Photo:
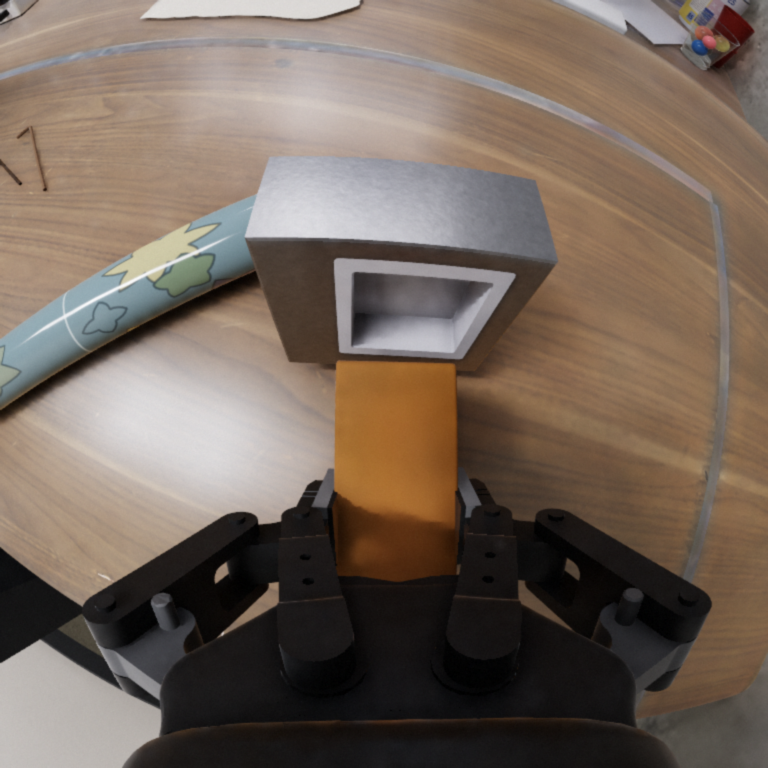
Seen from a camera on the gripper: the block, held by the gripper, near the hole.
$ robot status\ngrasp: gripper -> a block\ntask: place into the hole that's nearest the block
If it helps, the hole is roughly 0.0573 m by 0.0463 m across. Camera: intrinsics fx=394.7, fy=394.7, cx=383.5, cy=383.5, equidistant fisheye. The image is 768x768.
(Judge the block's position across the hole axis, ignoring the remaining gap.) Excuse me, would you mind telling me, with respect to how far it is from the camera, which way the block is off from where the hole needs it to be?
Too far from the camera
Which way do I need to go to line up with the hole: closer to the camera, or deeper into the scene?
Closer to the camera.
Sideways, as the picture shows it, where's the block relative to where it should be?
Too far left
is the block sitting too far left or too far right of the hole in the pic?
too far left
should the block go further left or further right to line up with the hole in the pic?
further right
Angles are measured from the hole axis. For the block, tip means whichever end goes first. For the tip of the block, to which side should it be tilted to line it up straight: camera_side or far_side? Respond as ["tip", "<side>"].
["tip", "far_side"]
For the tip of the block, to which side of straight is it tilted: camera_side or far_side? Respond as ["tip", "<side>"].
["tip", "camera_side"]
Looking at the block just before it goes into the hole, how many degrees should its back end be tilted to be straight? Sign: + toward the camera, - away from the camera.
+10°
